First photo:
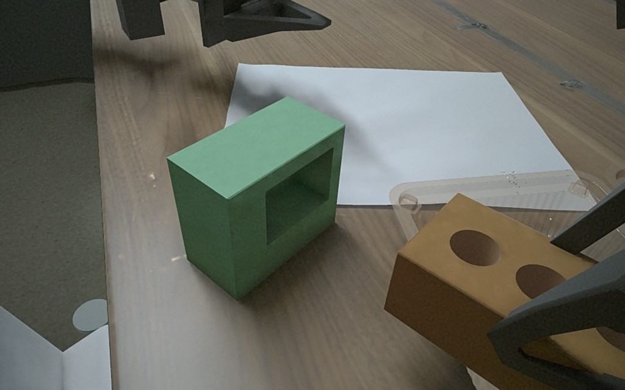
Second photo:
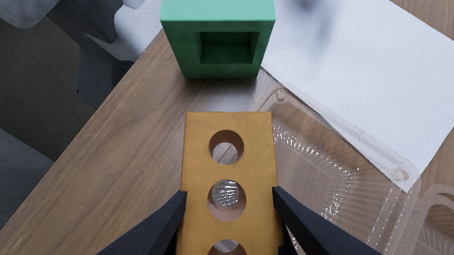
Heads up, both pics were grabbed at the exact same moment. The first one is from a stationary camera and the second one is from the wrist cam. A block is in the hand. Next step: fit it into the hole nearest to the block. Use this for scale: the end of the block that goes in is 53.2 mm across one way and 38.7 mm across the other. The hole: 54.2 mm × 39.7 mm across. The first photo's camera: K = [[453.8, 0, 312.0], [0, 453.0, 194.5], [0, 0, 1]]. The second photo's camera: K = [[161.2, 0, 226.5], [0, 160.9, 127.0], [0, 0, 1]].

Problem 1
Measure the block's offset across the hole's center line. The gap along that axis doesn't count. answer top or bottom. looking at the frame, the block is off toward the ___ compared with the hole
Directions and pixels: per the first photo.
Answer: top

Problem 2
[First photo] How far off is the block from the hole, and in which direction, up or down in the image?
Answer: 8 mm up

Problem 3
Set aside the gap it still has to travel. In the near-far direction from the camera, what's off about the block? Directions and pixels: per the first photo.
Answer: It's too near the camera.

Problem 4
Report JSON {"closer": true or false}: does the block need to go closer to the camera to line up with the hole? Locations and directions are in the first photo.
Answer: {"closer": false}
